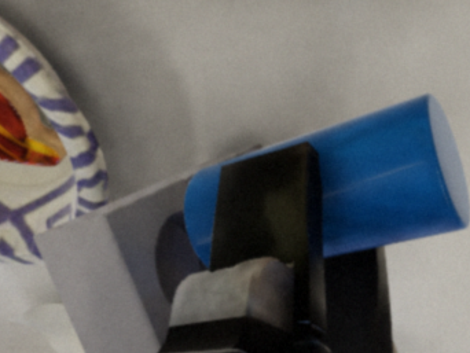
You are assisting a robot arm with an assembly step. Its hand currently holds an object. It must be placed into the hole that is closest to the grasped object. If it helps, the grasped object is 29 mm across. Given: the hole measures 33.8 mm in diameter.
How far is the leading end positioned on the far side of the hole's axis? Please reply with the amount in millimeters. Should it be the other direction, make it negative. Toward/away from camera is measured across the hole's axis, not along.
-16.6

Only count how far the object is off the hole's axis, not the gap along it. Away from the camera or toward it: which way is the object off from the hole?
toward

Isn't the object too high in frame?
Yes

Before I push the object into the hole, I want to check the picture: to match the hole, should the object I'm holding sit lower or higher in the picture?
lower

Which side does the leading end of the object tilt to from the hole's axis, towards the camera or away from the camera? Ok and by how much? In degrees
Away, 1.3°

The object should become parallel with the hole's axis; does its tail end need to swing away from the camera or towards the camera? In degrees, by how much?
Away, 1.3°

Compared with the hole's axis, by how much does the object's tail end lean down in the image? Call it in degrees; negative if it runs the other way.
-0.3

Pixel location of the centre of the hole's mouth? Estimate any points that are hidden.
[194, 263]

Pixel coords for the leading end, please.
[221, 221]

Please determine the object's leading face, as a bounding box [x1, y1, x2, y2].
[182, 167, 253, 277]

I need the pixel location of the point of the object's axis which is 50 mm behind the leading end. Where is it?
[404, 171]

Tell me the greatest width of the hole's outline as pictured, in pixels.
110 px

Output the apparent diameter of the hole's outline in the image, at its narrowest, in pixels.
71 px

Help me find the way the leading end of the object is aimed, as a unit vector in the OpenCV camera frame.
[-0.86, 0.25, 0.44]

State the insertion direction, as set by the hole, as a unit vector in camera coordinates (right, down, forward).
[-0.88, 0.24, 0.42]

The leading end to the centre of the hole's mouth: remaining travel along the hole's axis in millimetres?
24.7 mm

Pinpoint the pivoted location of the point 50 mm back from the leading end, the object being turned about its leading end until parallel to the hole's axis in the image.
[406, 173]

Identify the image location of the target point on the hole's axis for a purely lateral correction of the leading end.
[261, 248]

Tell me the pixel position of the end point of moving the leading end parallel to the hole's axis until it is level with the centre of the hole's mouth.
[150, 239]
